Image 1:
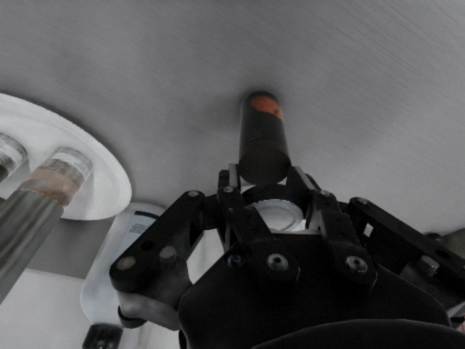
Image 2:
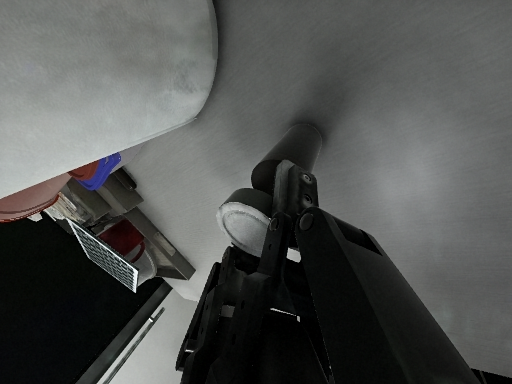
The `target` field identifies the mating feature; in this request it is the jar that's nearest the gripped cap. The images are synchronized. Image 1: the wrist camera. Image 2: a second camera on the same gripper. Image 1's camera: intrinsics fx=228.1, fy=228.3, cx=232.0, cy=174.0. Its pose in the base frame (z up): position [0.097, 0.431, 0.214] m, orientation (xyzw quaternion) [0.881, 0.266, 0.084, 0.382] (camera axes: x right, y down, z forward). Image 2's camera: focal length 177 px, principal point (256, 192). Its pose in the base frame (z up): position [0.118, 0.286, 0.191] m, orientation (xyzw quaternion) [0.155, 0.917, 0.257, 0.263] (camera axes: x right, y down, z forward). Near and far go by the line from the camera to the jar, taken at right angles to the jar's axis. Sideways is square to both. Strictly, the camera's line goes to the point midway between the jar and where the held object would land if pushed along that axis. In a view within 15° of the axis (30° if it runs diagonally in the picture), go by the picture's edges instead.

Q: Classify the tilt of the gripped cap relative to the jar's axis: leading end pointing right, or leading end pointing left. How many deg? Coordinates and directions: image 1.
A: 4° left
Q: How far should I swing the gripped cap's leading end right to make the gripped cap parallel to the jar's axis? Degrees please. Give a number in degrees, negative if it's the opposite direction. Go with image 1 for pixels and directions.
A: 4
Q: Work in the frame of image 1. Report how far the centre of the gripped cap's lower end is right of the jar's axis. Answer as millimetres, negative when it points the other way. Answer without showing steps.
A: 0.5
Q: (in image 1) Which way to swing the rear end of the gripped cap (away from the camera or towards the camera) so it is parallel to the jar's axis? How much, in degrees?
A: 1° towards
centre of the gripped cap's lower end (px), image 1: (267, 203)
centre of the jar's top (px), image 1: (264, 168)
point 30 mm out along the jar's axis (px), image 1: (266, 199)
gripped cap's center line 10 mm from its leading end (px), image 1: (269, 216)
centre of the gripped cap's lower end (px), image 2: (258, 216)
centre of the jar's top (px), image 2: (276, 185)
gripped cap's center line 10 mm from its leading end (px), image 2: (250, 229)
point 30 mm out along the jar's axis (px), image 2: (260, 212)
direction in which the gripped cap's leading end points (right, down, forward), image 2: [0.45, -0.59, 0.68]
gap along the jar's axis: 33.5 mm
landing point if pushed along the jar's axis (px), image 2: (276, 186)
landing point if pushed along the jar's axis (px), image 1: (264, 167)
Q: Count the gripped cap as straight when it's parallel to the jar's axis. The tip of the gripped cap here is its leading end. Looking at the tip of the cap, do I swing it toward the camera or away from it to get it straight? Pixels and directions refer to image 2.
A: Away
